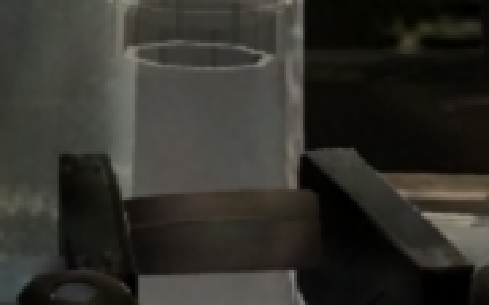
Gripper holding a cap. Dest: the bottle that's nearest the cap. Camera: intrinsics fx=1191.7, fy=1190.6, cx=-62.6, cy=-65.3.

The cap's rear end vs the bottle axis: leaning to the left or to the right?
Right
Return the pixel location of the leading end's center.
[213, 196]
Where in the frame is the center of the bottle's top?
[197, 56]
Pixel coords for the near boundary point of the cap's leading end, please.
[214, 191]
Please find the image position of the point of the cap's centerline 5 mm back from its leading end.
[217, 235]
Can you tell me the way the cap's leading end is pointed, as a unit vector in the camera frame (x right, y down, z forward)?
[-0.04, -0.96, 0.27]
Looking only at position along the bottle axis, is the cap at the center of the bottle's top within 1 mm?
No
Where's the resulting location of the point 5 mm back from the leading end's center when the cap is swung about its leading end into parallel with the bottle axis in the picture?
[212, 235]
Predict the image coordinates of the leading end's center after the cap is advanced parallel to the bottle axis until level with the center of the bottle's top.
[215, 55]
